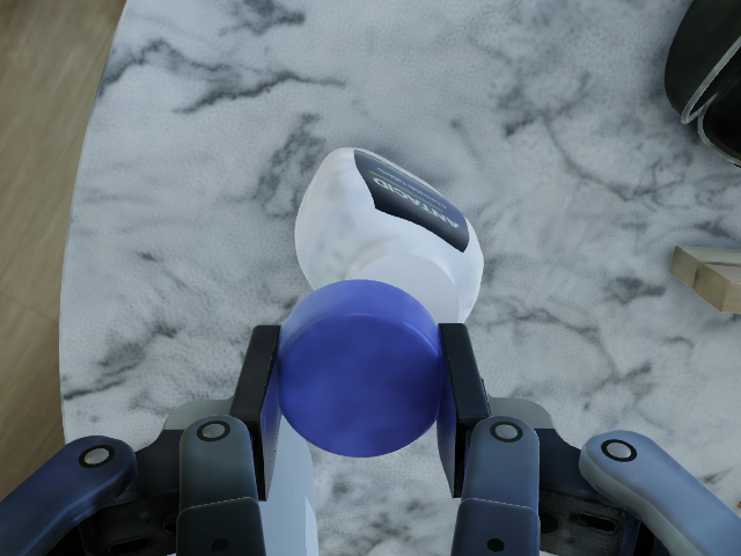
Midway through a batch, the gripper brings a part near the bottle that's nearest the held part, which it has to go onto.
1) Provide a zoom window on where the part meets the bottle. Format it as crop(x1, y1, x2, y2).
crop(180, 130, 490, 440)
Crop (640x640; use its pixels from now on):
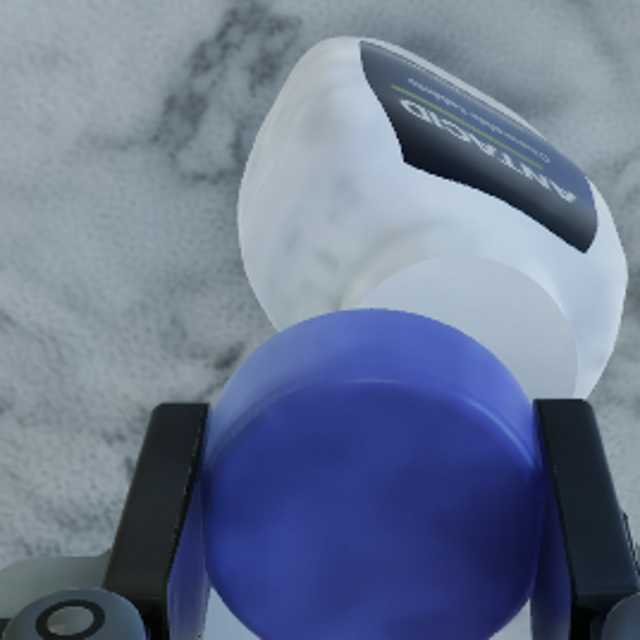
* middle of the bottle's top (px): (456, 372)
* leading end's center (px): (374, 462)
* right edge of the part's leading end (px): (545, 444)
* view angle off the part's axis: 30°
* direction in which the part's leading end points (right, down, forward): [-0.01, -0.40, 0.92]
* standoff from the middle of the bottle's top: 40.6 mm
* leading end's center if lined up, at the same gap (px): (483, 504)
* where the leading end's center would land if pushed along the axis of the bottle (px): (368, 336)
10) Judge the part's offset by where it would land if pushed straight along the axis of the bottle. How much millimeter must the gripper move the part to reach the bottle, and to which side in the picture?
12.1 mm to the right
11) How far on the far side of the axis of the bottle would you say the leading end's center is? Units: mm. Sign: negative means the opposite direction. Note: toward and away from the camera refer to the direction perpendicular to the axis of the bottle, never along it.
-7.2
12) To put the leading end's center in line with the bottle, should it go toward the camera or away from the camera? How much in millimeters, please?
away, 7.2 mm
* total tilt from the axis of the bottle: 4°
